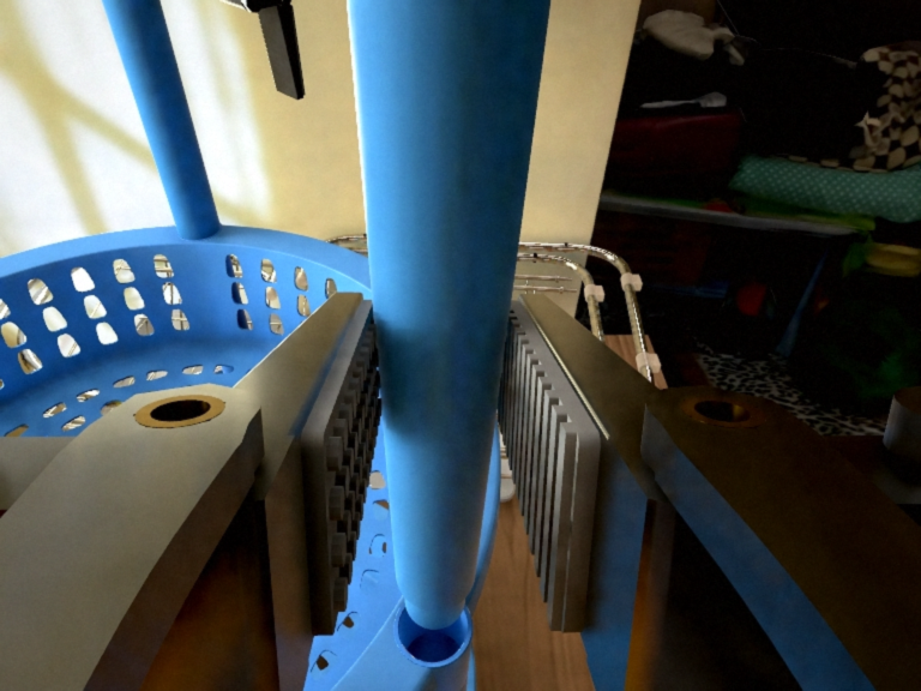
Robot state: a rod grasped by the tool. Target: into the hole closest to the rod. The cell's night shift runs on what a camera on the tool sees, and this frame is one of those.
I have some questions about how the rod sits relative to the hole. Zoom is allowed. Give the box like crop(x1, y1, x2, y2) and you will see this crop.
crop(300, 450, 530, 680)
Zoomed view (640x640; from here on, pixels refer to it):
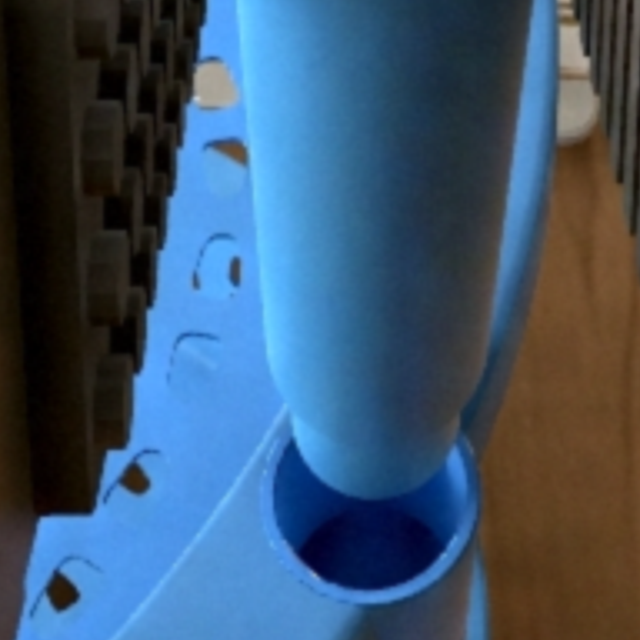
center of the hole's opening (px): (370, 490)
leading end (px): (375, 416)
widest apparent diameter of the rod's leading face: 168 px
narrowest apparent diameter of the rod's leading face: 165 px
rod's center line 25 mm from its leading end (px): (378, 306)
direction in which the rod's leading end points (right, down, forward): [-0.04, 0.70, 0.72]
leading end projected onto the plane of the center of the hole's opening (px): (376, 435)
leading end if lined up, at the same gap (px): (370, 471)

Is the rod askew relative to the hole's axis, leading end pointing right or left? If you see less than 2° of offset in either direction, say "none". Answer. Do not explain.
none

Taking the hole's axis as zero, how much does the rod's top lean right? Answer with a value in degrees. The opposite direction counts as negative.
1

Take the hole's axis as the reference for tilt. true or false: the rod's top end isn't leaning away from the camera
true

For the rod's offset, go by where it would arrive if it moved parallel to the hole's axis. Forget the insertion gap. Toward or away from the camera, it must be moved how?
Toward the camera
